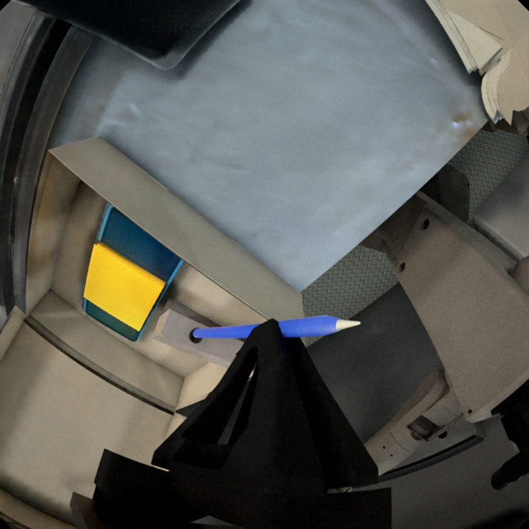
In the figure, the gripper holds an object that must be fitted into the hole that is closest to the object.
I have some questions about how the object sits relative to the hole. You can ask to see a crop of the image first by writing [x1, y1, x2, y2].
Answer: [150, 310, 250, 410]
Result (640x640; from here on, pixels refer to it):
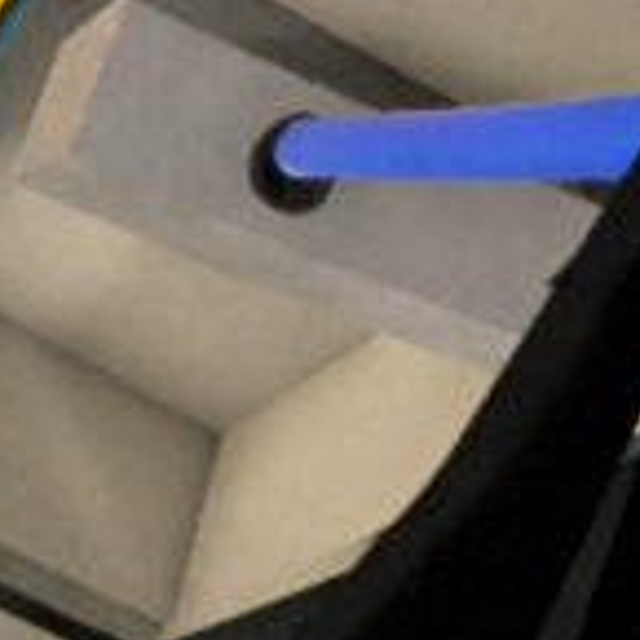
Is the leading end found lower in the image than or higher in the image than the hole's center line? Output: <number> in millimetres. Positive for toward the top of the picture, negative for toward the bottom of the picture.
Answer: 1.7
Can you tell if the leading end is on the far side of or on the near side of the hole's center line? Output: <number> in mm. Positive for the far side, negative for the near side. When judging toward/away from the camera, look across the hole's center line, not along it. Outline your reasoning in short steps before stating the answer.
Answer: Leading end at (293, 147), hole at (295, 161)
Gap along the axis ≈ 10.3 mm
Pushed straight in, it lands at (265, 157)
Its miss has a component of 26.7 px to the near side
Scale that way ≈ 7.06 px/mm
Offset = 26.7 / 7.06 = 3.8 mm
So: -3.8
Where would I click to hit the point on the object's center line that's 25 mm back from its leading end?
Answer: (378, 146)
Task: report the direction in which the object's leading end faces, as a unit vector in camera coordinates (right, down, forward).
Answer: [-0.61, 0.24, 0.76]
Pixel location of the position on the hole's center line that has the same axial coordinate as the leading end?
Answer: (324, 152)
